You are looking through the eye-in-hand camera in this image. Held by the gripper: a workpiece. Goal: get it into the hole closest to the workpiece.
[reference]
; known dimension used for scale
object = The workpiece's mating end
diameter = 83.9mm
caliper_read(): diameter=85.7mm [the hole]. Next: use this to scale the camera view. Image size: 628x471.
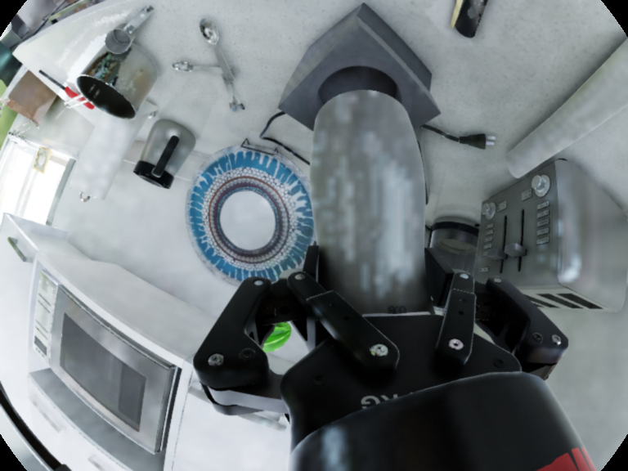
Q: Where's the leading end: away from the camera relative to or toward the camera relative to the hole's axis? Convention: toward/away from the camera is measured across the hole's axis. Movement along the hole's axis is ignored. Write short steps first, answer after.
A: Leading end at [362, 123], hole at [359, 104]
Gap along the axis ≈ 43.8 mm
Pushed straight in, it lands at [359, 99]
Its miss has a component of 5.2 px toward the camera
Scale that way ≈ 0.85 px/mm
Offset = 5.2 / 0.85 = 6.1 mm
Final answer: toward
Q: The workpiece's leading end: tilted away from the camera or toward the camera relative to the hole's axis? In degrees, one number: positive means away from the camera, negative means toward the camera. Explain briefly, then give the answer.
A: If it were straight, the workpiece would be seen about 35° from end-on
It's seen about 46° from end-on
Its rear end leans 46 - 35 = 11° away from the camera, so its leading end points toward the camera
Final answer: -11
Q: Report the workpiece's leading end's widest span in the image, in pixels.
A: 91
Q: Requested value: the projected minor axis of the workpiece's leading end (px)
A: 62
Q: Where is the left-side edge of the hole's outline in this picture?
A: [317, 109]
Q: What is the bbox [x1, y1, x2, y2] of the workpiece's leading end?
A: [316, 88, 407, 151]
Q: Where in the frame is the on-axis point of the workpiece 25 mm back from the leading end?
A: [364, 146]
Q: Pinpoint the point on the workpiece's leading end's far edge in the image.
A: [364, 151]
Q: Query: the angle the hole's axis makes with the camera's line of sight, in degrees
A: 31
